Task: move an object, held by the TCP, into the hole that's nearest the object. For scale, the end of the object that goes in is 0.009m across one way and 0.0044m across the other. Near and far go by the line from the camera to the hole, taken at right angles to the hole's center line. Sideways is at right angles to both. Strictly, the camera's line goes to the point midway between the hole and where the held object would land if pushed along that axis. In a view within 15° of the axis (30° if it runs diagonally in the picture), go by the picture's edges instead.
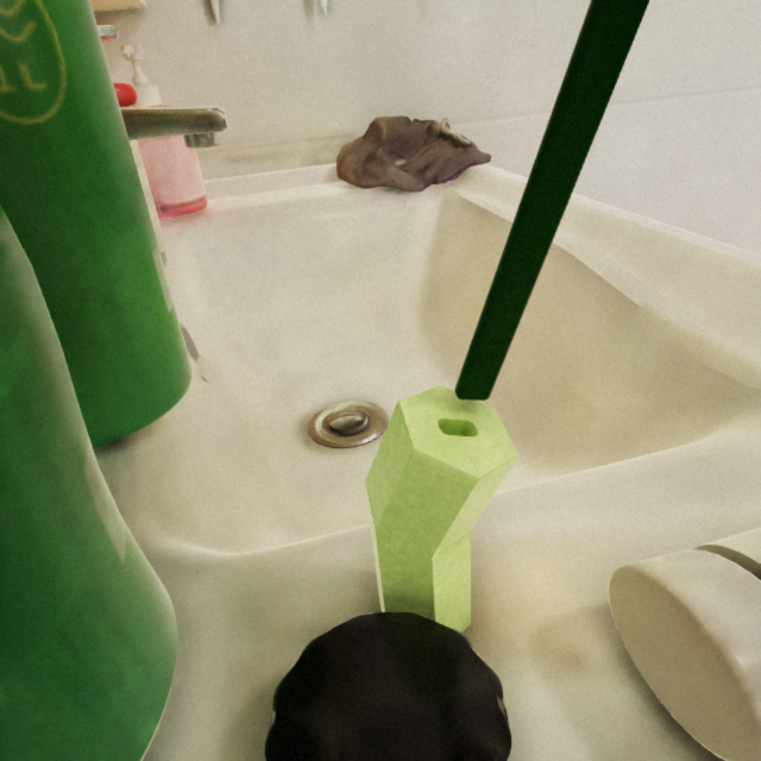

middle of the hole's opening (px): (458, 427)
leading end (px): (470, 397)
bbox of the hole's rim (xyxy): [438, 418, 477, 436]
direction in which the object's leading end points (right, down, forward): [-0.20, 0.79, 0.58]
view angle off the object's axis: 55.6 degrees
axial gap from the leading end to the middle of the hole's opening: 3 mm
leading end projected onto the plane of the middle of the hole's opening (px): (465, 406)
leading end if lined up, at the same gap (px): (463, 418)
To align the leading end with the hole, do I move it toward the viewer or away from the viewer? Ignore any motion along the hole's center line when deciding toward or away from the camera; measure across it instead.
toward
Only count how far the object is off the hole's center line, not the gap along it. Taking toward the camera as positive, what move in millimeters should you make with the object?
9 mm
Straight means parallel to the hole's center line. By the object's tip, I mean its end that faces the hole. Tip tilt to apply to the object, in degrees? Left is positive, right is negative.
+5.4°
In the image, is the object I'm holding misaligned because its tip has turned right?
Yes
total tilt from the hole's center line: 5.4 degrees
